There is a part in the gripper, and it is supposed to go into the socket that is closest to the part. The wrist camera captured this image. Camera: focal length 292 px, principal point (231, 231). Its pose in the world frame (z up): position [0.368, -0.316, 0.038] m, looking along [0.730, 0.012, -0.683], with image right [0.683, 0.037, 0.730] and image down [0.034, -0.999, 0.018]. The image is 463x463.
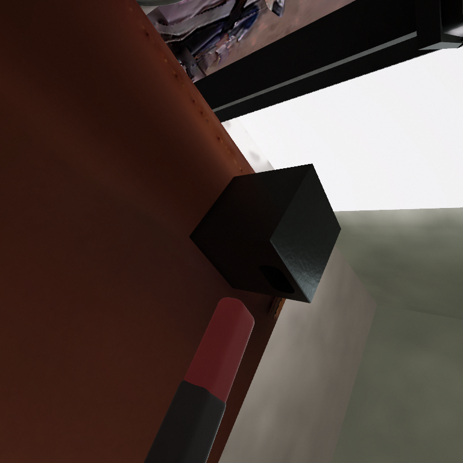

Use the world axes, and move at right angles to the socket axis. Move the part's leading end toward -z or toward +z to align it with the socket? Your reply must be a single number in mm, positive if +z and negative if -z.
4.8

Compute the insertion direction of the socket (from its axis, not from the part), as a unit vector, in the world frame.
[0.66, 0.75, 0.00]

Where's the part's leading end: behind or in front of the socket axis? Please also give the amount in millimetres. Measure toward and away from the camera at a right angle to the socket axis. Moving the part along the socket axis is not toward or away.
3.9 mm in front

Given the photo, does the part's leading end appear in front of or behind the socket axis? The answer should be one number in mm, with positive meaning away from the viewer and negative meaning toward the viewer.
-3.9

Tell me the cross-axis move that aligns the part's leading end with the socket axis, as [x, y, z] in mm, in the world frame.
[6.8, -6.0, 4.8]

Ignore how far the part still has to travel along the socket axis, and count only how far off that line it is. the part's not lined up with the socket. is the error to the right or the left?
to the left

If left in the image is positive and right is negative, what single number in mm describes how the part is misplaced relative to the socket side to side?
+9.5 mm

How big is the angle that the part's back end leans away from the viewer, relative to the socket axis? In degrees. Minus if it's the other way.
-1

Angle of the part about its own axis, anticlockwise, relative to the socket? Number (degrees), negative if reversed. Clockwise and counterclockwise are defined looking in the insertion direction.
-8

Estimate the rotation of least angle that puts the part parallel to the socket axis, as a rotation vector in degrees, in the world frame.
[5, -4, -3]

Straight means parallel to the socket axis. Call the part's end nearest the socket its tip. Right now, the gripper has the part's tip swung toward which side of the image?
Left

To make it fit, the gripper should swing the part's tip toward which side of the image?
Right
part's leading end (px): (239, 305)
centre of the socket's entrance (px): (276, 279)
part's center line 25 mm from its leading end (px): (217, 362)
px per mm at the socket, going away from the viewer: 0.9
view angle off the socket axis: 64°
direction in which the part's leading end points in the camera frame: [0.37, -0.76, 0.53]
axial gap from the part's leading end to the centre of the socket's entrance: 21.8 mm
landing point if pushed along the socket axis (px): (260, 267)
